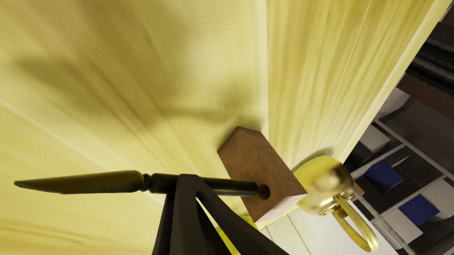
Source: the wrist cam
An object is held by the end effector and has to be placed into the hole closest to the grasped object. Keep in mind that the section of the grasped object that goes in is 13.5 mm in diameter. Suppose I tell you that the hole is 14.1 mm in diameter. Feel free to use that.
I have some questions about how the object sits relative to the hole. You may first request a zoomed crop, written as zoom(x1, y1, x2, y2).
zoom(200, 150, 300, 250)
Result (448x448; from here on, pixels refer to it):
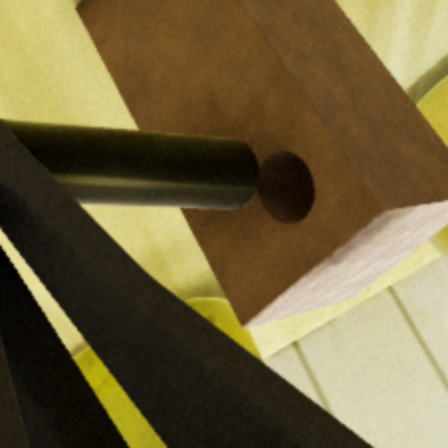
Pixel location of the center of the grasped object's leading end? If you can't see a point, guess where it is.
[234, 173]
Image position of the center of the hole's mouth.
[285, 187]
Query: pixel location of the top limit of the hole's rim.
[280, 150]
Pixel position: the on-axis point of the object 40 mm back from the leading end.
[85, 168]
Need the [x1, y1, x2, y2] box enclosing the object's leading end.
[208, 138, 261, 209]
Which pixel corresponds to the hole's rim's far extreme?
[257, 189]
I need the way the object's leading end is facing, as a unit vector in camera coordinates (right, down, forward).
[0.72, 0.23, 0.66]
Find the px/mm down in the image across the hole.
5.2
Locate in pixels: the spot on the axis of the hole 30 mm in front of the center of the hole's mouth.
[188, 197]
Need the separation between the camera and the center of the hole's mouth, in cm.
19.1 cm
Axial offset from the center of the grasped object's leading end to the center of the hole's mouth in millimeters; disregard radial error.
11.3 mm
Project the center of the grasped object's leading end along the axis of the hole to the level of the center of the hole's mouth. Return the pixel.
[268, 170]
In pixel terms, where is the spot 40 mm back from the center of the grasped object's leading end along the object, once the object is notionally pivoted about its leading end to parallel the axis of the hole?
[86, 185]
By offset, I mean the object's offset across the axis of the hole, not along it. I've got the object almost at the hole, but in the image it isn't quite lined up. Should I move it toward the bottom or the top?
bottom
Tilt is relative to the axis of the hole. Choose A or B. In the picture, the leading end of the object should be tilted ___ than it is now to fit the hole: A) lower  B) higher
B
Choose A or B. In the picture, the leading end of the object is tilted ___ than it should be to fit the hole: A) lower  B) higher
A
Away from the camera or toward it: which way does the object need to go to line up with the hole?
toward
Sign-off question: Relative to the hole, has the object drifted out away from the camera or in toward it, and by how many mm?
Out away from the camera, 3.7 mm
